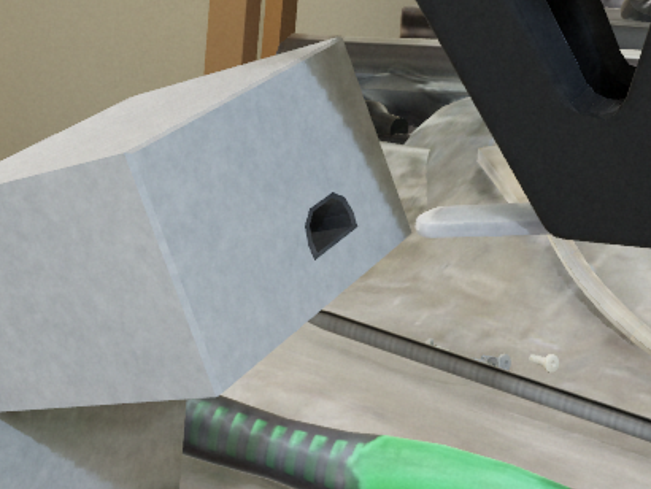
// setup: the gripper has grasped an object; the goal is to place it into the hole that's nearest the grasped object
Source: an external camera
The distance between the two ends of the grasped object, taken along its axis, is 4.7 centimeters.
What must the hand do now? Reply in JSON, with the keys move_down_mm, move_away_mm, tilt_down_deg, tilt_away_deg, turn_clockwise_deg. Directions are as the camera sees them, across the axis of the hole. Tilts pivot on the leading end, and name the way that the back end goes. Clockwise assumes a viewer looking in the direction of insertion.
{"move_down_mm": -1.6, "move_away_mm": -2.1, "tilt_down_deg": -7, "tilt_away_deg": -3, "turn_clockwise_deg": 0}
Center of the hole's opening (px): [329, 221]
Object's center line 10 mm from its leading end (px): [498, 217]
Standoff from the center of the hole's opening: 10.6 mm
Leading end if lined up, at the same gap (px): [404, 208]
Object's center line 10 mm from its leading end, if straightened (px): [495, 207]
